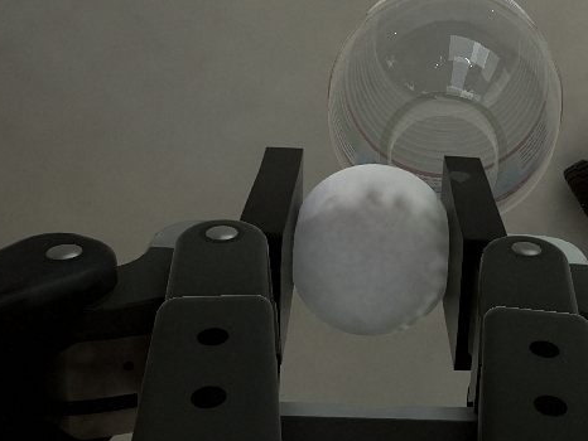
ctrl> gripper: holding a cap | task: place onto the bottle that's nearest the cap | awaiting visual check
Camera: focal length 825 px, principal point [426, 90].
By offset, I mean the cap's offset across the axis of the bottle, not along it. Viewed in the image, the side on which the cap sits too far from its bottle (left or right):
Left

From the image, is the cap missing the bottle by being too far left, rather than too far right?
Yes

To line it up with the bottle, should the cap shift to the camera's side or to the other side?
the camera's side

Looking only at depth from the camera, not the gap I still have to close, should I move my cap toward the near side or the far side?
Toward the near side.

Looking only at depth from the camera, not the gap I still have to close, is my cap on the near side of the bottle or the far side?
It's on the far side.

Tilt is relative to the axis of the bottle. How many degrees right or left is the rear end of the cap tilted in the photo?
4.6° right.

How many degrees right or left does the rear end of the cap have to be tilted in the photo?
4.6° left.
